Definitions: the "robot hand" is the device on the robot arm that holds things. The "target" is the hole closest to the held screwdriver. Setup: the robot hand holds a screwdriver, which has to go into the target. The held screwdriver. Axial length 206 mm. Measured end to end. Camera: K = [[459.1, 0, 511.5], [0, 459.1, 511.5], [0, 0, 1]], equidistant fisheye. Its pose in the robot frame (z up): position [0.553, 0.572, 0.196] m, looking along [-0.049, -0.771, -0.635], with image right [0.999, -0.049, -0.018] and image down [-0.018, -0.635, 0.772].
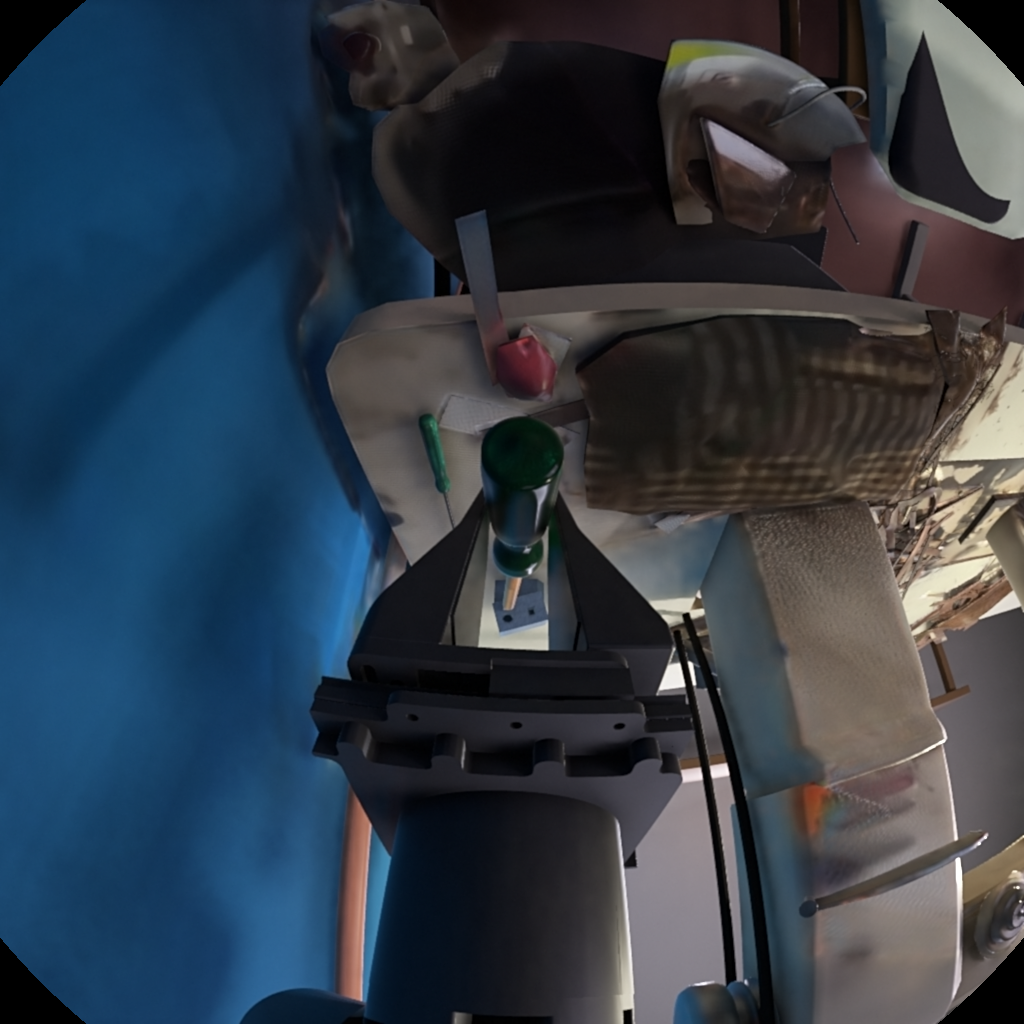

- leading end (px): (507,608)
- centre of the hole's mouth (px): (507,617)
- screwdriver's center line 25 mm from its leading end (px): (508,600)
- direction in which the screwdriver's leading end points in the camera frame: [-0.02, 0.41, 0.91]
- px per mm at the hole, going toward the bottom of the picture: 1.5

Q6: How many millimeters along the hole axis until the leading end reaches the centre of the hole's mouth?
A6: Hard to tell from nearly end-on: about 0 to 22 mm. A look from the side would settle it.
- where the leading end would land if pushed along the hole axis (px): (507,609)

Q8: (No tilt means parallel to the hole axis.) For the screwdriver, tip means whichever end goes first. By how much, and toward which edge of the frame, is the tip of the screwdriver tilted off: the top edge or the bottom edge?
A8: 4° toward the bottom edge

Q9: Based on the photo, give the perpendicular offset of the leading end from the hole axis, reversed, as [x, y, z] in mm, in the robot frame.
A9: [-0.1, -1.9, 5.2]

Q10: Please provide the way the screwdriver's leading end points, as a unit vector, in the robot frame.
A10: [-0.07, -0.96, -0.26]

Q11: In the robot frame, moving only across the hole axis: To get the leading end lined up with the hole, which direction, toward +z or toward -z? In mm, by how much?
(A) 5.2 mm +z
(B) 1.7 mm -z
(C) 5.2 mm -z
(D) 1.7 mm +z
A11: A

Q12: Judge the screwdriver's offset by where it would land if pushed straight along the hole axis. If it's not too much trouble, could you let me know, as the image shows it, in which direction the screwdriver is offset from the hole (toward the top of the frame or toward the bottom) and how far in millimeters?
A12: Toward the top of the frame, 5.5 mm

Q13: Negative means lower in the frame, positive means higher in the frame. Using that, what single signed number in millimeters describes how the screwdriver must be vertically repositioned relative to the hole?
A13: -5.5 mm
